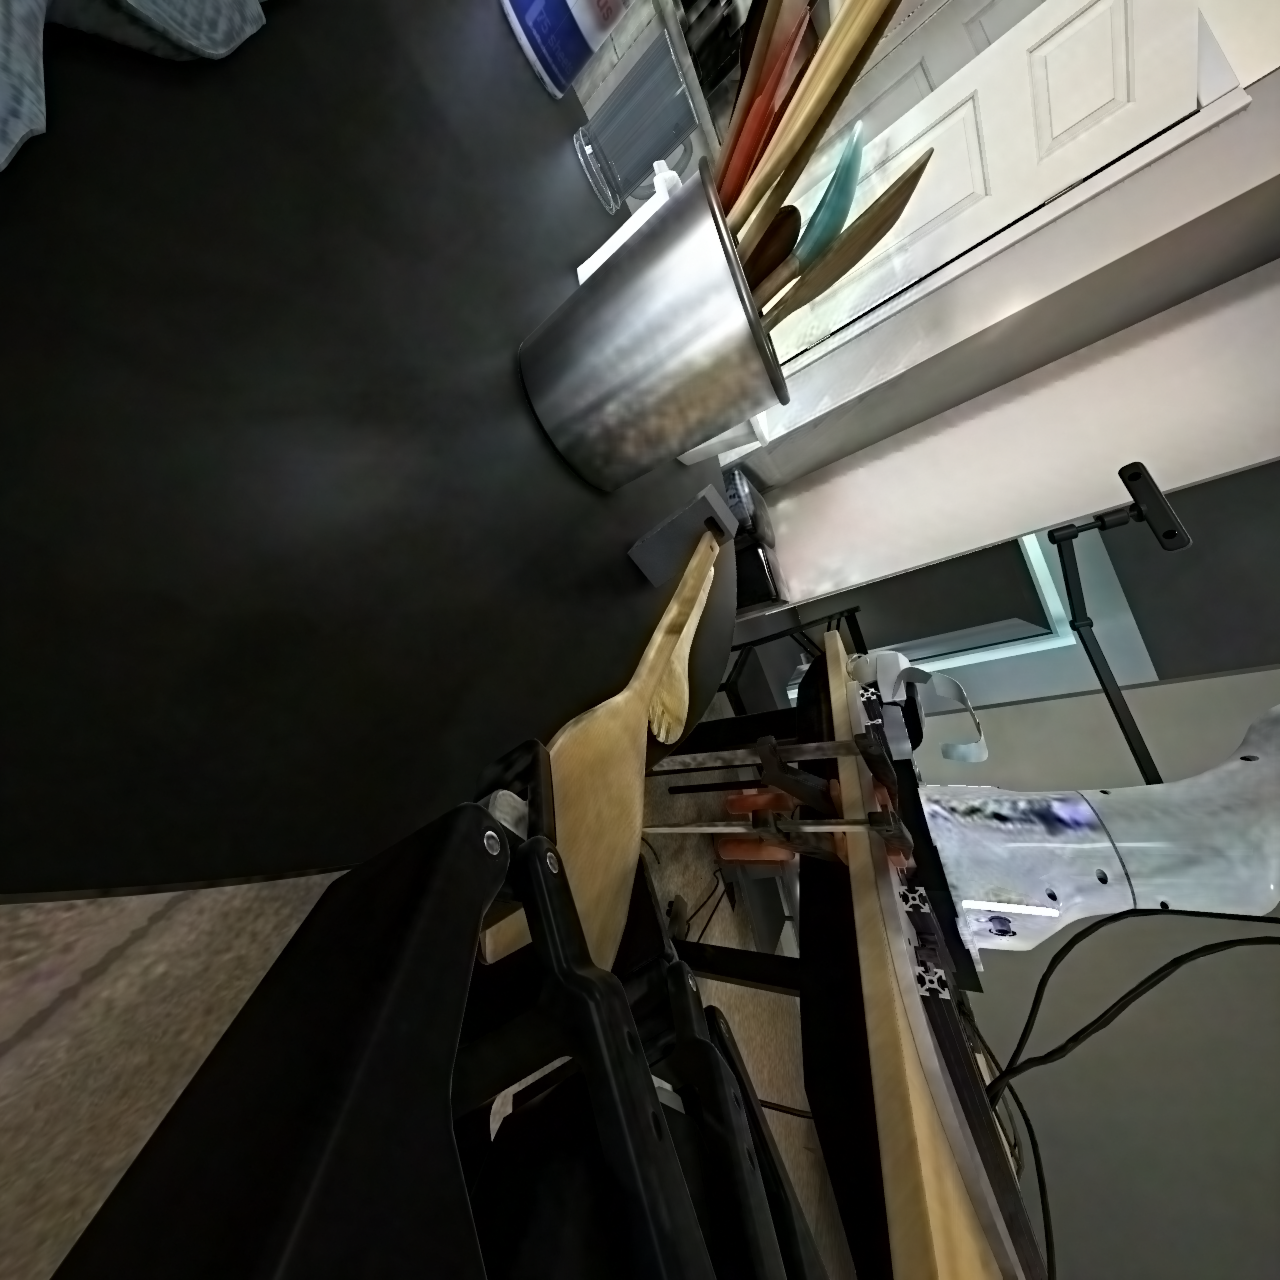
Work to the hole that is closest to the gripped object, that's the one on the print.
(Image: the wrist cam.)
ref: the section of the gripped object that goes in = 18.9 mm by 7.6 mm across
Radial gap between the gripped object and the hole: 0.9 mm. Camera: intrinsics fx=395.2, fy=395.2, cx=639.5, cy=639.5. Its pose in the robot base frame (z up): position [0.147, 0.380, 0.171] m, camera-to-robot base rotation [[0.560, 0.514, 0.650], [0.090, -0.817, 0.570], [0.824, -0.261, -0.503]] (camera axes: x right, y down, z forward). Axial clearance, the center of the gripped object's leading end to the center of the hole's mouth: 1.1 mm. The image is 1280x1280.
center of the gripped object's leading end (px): x=711, y=541
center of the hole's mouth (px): x=714, y=528
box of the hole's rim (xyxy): [704, 516, 724, 539]
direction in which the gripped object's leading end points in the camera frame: [0.30, -0.56, 0.77]
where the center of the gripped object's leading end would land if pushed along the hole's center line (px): x=712, y=540
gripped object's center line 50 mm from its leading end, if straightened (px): x=701, y=565
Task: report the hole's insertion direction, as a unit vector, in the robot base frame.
[0.38, 0.92, 0.00]
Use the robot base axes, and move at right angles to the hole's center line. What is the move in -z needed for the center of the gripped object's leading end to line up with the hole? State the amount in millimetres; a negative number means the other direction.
-6.0
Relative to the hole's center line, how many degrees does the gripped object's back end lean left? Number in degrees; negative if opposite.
0
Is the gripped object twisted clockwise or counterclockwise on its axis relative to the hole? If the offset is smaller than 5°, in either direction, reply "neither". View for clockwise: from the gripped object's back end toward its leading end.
clockwise
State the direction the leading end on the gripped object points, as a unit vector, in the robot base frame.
[0.38, 0.92, 0.01]
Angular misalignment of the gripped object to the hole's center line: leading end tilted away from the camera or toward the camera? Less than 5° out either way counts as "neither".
neither
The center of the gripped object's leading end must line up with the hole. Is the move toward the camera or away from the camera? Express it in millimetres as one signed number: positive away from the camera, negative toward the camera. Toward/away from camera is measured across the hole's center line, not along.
-10.4
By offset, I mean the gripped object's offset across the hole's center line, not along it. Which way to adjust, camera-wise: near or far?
Near.
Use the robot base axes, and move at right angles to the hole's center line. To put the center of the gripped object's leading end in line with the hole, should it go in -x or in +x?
-x
